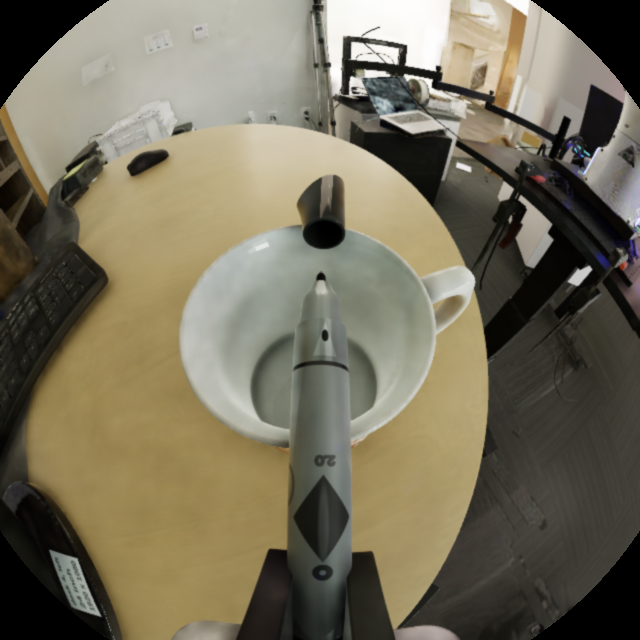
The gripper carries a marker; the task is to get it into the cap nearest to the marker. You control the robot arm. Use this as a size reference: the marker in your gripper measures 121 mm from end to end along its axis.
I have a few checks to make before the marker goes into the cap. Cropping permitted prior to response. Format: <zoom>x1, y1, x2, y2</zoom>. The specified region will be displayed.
<zoom>230, 200, 400, 370</zoom>
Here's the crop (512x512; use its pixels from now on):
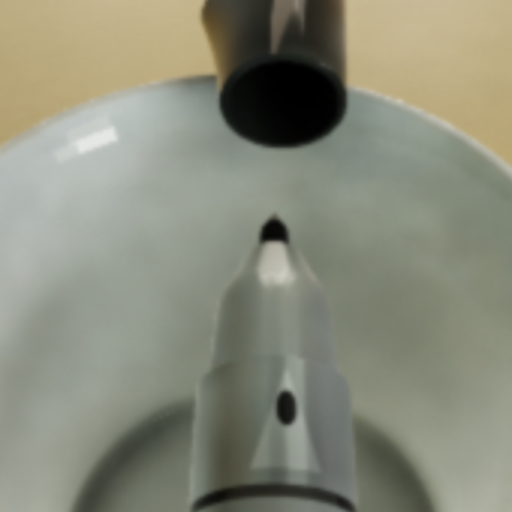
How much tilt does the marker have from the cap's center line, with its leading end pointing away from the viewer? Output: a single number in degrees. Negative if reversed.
+1
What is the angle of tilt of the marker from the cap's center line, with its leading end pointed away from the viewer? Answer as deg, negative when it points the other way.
+1
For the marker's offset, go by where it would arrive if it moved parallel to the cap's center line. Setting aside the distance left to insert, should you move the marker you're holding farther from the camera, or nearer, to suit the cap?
Nearer
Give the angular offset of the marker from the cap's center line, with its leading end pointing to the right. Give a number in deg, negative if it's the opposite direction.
-1
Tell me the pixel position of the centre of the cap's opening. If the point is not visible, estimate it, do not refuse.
(283, 103)
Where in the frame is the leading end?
(274, 212)
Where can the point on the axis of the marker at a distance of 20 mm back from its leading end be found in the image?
(273, 360)
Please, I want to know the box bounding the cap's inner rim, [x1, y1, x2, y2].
[227, 61, 338, 142]
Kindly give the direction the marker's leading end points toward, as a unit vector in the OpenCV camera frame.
[0.01, -0.85, 0.53]
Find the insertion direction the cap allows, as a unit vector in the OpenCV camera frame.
[0.03, -0.85, 0.52]
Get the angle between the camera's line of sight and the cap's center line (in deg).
40
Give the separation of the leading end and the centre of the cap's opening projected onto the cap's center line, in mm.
17
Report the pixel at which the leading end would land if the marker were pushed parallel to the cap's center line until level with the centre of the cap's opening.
(277, 117)
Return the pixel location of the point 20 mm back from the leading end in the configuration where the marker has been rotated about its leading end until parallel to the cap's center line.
(269, 361)
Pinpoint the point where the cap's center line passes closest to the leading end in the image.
(281, 199)
